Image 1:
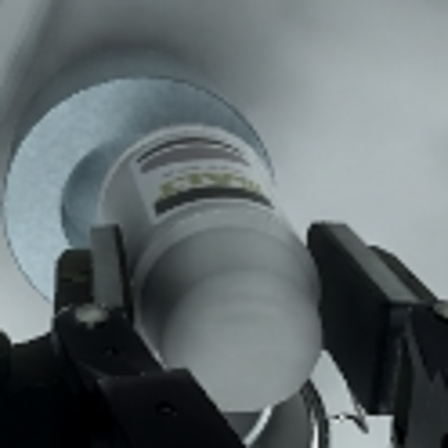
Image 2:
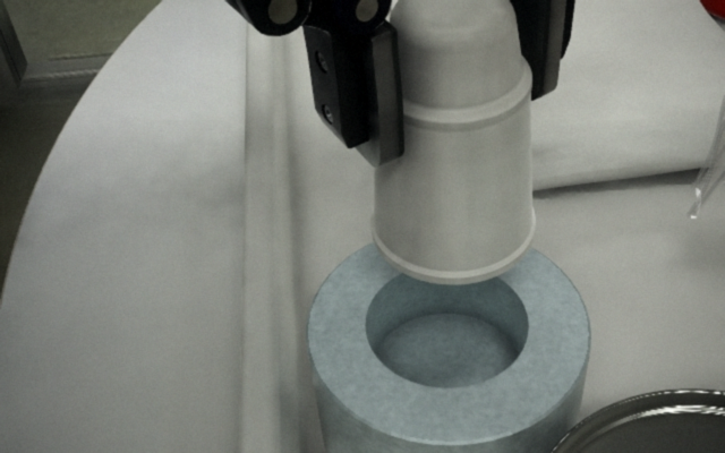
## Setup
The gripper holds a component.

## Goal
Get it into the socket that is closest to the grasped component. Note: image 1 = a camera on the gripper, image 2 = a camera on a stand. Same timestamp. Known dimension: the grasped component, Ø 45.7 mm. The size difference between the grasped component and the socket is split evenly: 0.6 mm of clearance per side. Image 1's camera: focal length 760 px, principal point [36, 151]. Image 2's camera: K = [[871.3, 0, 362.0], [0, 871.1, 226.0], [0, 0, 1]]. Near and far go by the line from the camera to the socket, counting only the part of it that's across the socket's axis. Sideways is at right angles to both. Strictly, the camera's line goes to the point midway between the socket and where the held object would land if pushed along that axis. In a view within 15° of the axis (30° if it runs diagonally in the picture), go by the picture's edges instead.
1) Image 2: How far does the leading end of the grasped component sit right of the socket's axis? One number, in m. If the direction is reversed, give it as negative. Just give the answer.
0.0018
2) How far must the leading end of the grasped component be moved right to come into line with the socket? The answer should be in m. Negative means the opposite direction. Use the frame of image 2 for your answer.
-0.0018
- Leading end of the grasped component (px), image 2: [452, 225]
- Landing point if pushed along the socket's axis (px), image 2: [452, 285]
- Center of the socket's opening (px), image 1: [138, 210]
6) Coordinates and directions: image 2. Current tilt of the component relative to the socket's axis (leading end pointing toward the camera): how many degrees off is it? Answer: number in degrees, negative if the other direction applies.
0
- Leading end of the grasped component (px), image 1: [184, 206]
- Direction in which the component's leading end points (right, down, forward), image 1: [0.03, -0.30, 0.95]
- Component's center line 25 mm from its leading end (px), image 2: [452, 156]
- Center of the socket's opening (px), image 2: [446, 321]
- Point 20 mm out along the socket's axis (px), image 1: [145, 237]
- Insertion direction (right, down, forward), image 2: [0.07, 0.73, 0.68]
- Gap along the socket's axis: 0.0247 m
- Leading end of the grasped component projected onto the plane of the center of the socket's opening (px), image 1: [171, 176]
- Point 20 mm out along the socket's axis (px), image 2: [445, 273]
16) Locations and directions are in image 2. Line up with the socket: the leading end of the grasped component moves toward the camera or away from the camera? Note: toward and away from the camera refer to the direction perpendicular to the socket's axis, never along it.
Toward
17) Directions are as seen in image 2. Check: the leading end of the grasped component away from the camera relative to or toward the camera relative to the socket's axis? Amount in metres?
0.0141 m away
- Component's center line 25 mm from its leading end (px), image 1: [201, 246]
